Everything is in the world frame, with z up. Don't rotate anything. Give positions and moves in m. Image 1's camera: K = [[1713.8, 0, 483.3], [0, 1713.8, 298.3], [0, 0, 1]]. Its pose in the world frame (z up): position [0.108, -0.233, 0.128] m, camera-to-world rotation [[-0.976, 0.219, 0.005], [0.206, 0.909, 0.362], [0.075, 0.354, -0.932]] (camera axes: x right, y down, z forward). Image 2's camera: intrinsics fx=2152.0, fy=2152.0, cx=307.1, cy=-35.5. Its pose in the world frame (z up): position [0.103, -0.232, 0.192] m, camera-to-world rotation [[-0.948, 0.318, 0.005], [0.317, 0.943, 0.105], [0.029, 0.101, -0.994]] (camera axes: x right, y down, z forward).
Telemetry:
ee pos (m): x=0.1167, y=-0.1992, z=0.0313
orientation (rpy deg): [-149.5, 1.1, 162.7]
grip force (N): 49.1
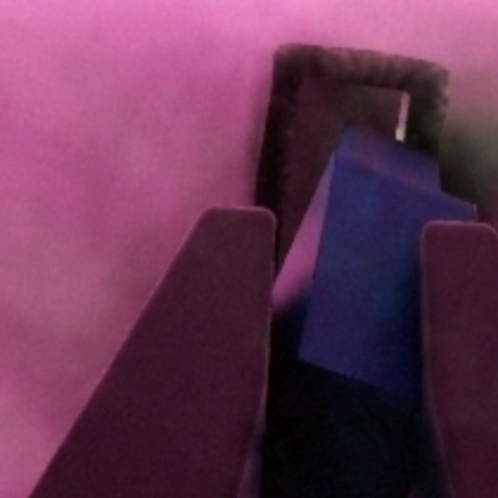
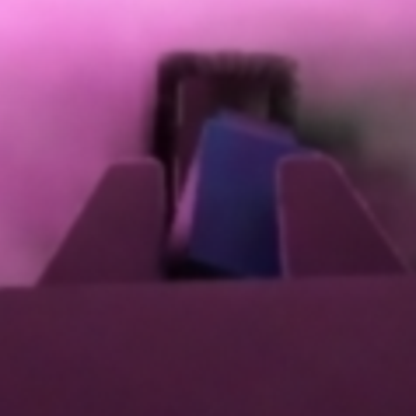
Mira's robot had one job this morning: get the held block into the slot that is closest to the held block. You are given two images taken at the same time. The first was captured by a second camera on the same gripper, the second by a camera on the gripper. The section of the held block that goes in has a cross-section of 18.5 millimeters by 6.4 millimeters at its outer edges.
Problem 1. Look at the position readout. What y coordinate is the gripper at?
-0.1992

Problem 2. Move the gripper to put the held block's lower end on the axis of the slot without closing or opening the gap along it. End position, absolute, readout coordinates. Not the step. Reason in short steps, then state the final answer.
Now at x=0.1167, y=-0.1992, z=0.0313
Move by x=-0.0003, y=-0.0018, z=0.0000
x: 0.1167 - 0.0003 = 0.1164
y: -0.1992 - 0.0018 = -0.2010
z: 0.0313 + 0.0000 = 0.0313
Final answer: x=0.1164, y=-0.2010, z=0.0313
